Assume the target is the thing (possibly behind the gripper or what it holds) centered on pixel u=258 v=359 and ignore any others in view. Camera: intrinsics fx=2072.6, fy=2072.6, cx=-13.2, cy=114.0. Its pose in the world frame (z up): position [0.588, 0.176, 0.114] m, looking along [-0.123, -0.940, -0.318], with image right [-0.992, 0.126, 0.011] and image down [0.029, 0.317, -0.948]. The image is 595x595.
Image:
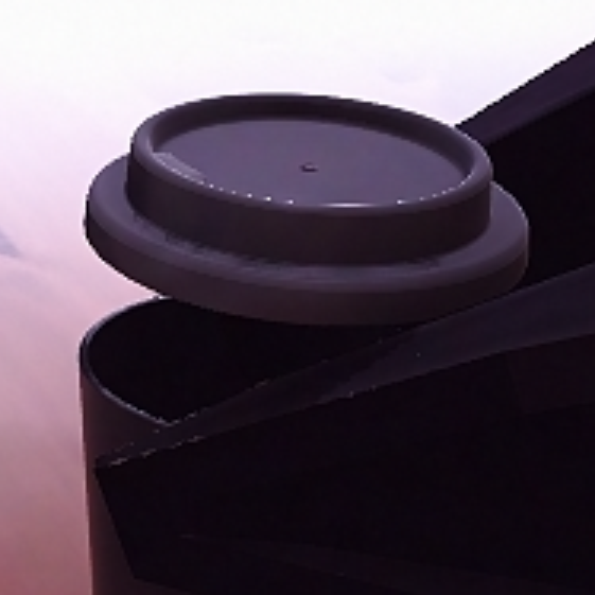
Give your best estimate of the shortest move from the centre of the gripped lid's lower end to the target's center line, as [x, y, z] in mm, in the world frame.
[2.9, -1.1, 0.0]

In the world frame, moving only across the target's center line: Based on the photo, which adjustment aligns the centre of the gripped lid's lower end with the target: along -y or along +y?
-y

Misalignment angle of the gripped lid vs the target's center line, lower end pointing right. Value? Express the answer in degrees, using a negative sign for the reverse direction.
-1

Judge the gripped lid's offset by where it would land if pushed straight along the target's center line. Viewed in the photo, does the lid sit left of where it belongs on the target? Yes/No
No

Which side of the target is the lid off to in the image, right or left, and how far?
Right, 3.1 mm

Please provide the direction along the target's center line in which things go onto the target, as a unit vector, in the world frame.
[0.00, 0.00, -1.00]

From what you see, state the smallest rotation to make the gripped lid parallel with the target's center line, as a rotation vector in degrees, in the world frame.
[0, 1, 0]
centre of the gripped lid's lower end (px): [302, 237]
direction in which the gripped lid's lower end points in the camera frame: [-0.03, 0.95, 0.32]
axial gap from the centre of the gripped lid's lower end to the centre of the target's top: 11.6 mm
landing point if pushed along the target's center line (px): [294, 363]
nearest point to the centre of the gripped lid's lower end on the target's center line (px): [265, 233]
